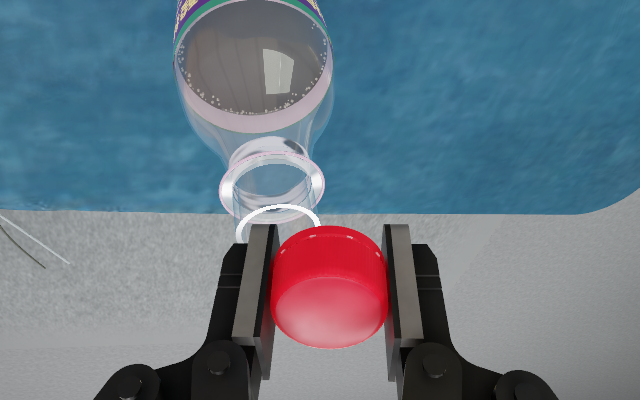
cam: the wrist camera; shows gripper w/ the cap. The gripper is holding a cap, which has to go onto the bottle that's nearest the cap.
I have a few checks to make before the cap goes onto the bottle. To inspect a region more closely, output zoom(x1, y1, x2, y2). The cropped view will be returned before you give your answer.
zoom(140, 90, 450, 400)
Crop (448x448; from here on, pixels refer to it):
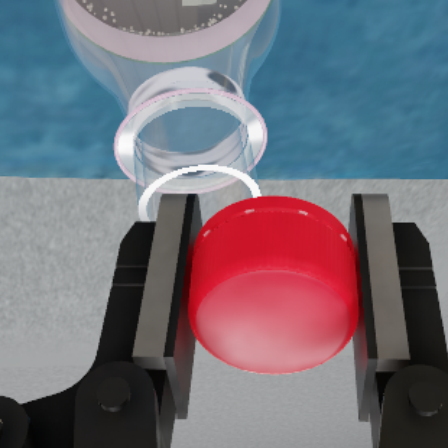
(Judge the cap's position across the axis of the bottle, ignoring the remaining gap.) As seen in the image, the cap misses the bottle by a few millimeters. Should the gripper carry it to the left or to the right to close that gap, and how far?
To the left, 12.5 mm
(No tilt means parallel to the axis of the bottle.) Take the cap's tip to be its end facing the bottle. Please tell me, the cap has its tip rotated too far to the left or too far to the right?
Too far to the right.
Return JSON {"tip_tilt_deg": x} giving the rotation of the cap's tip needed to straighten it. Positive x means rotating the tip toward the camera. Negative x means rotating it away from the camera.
{"tip_tilt_deg": 13}
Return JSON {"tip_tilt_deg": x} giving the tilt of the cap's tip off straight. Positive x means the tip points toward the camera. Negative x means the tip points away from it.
{"tip_tilt_deg": -13}
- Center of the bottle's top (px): (200, 205)
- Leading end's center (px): (273, 256)
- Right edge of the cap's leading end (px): (354, 251)
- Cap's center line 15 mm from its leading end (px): (273, 316)
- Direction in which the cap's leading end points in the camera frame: [0.02, -0.60, 0.80]
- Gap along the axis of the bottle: 14.4 mm
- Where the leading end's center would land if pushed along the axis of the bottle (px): (261, 198)
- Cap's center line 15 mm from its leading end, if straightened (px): (288, 326)
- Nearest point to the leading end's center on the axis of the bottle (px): (208, 265)
